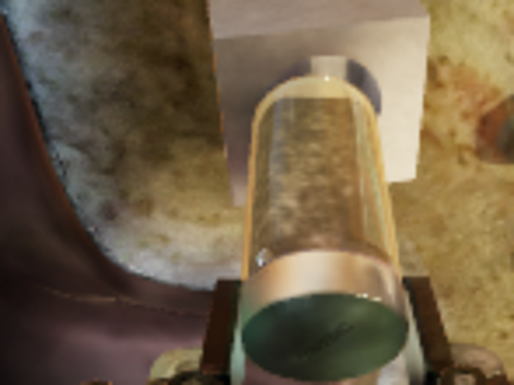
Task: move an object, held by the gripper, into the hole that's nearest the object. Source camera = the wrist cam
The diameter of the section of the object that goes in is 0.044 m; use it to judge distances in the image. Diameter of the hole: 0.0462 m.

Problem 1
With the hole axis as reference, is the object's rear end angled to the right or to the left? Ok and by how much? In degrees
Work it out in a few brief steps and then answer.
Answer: Leading end at [315, 123]
50 mm back along its center line: [318, 225]
If it were straight, that would be at [348, 221]
The difference has a component of 29.8 px to the left
At about 3.34 px/mm, that's 29.8 / 3.34 = 8.9 mm
Its rear end leans asin(8.9 / 50) = 10° that way, so its leading end points to the right
Final answer: Left, 10 degrees
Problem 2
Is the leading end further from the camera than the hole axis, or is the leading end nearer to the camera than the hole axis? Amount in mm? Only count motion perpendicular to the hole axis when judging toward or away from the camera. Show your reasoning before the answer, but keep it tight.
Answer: Leading end at [315, 123], hole at [320, 111]
Gap along the axis ≈ 4.8 mm
Pushed straight in, it lands at [312, 115]
Its miss has a component of 1.4 px further from the camera
Scale that way ≈ 2.19 px/mm
Offset = 1.4 / 2.19 = 0.6 mm
Final answer: Further, 0.6 mm
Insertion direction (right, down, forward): [-0.24, -0.55, 0.80]
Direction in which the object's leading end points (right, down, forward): [-0.06, -0.57, 0.82]
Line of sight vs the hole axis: 37 degrees
